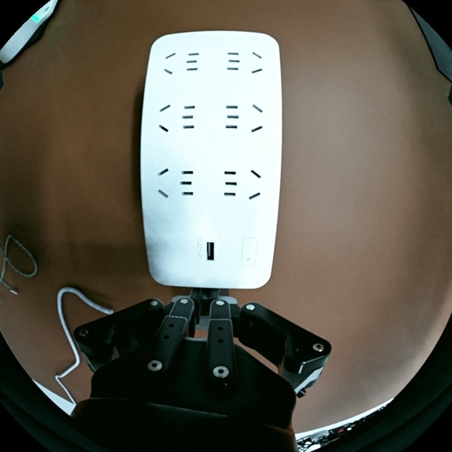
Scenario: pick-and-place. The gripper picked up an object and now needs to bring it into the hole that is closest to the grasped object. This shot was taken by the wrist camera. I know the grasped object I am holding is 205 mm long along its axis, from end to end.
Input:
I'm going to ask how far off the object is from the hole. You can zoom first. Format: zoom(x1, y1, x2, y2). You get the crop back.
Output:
zoom(160, 240, 260, 340)
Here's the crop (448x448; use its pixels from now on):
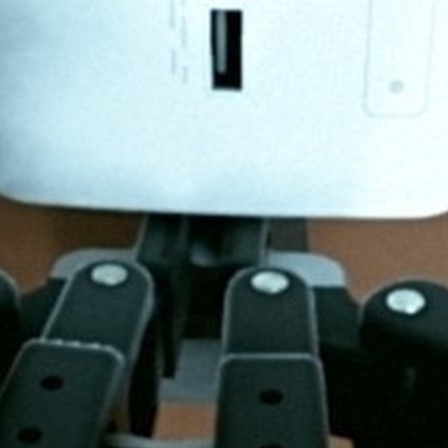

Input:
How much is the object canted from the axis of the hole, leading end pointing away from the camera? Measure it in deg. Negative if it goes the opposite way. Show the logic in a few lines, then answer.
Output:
If it were straight, the object would be seen about 57° from end-on
It's seen about 53° from end-on
Its rear end leans 57 - 53 = 4° closer to the camera, so its leading end points farther from the camera
=> 4

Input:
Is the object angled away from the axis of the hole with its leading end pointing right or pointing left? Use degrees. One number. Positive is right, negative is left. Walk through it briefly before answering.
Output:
Leading end at (212, 254)
30 mm back along its center line: (209, 112)
If it were straight, that would be at (207, 106)
The difference has a component of 1.8 px right
At about 5.87 px/mm, that's 1.8 / 5.87 = 0.3 mm
Its rear end leans asin(0.3 / 30) = 1° that way, so its leading end points left
=> -1

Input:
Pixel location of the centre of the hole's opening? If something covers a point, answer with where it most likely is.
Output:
(215, 297)

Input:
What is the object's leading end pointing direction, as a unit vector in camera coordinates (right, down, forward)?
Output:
[-0.03, 0.96, 0.28]

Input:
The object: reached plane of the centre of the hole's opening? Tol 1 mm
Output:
No

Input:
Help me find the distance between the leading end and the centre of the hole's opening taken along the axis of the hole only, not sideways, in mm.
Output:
9.9
